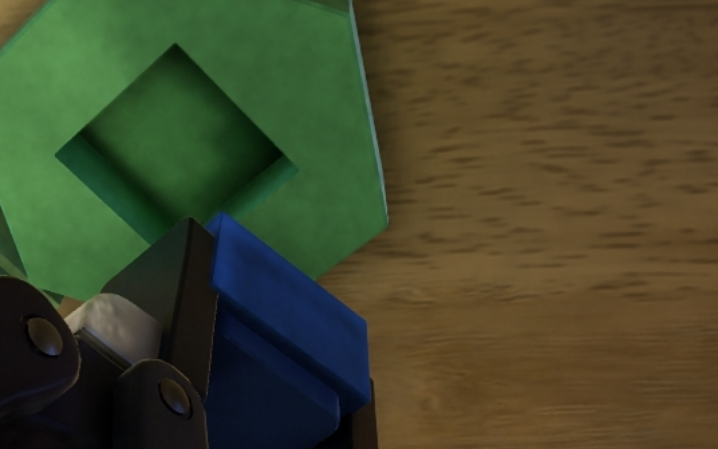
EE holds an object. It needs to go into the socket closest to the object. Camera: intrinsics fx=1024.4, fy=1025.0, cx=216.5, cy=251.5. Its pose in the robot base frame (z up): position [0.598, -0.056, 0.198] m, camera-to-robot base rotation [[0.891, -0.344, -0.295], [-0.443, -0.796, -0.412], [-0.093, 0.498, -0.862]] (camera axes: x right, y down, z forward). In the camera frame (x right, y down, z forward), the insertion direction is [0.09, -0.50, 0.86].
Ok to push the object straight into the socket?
Not yet. Tilt the object's tail end 5° closer to the camera, pivoting on its leading end. Roll it 5° clockwise, as seen from its tail end. Shift the object 1.58 cm left and 1.22 cm closer to the camera. Then push it straight in.

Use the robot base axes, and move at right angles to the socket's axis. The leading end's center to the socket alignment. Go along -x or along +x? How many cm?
-x, 0.52 cm

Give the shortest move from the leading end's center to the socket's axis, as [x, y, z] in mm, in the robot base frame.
[-5.2, 19.3, 0.0]

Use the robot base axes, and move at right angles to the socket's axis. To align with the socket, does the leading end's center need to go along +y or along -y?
+y

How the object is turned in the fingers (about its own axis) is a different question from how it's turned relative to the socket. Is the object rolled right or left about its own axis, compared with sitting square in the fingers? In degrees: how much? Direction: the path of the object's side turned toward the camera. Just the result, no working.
left, 5°

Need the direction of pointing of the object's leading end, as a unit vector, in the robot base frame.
[0.03, 0.09, -1.00]

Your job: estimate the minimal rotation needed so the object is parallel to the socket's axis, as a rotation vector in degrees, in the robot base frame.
[-5, 2, 0]
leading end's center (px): (232, 322)
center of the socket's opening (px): (175, 162)
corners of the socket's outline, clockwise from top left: (53, 154), (175, 42), (300, 171), (176, 269)
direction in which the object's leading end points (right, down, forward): [0.08, -0.57, 0.82]
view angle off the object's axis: 39°
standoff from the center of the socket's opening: 3.02 cm
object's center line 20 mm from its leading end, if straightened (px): (222, 395)
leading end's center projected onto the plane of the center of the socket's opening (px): (245, 235)
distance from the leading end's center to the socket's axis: 2.00 cm
